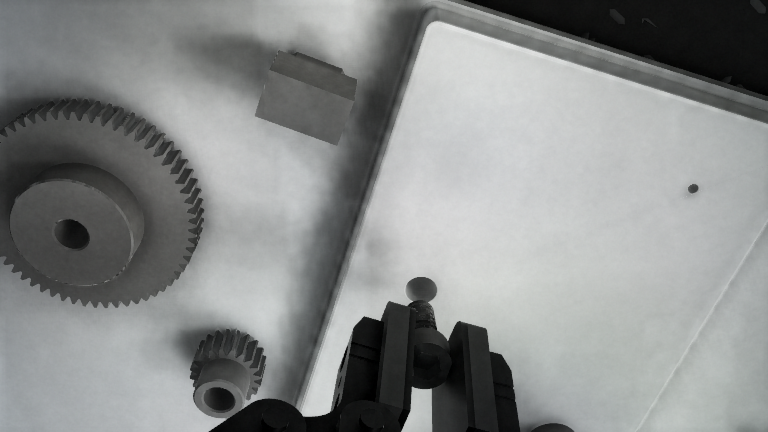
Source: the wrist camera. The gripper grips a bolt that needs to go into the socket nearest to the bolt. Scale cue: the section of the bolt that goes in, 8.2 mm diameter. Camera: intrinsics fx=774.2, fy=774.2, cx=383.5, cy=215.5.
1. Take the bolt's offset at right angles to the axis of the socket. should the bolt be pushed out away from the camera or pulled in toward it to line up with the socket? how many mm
pushed out away from the camera, 1.7 mm
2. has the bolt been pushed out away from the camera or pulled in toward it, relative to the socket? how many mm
pulled in toward the camera, 1.7 mm
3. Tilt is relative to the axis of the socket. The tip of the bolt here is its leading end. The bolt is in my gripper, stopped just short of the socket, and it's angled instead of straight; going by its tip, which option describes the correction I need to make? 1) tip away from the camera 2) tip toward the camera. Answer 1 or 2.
2
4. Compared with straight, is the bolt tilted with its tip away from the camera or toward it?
It's tilted with its tip away from the camera.
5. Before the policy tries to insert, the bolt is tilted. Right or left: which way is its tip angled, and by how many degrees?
Left, 3 degrees
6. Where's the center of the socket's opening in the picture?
[421, 290]
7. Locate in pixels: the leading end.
[418, 313]
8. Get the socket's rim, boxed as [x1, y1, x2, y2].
[405, 277, 436, 303]
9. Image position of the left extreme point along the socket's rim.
[405, 290]
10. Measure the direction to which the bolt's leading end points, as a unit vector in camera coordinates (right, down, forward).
[-0.02, -0.33, 0.94]
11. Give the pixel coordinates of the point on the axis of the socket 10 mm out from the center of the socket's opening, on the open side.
[421, 310]
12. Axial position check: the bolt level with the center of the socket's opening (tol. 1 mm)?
No
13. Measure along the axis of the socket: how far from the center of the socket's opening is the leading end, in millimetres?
13.6 mm
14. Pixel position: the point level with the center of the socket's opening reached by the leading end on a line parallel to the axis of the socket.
[418, 285]
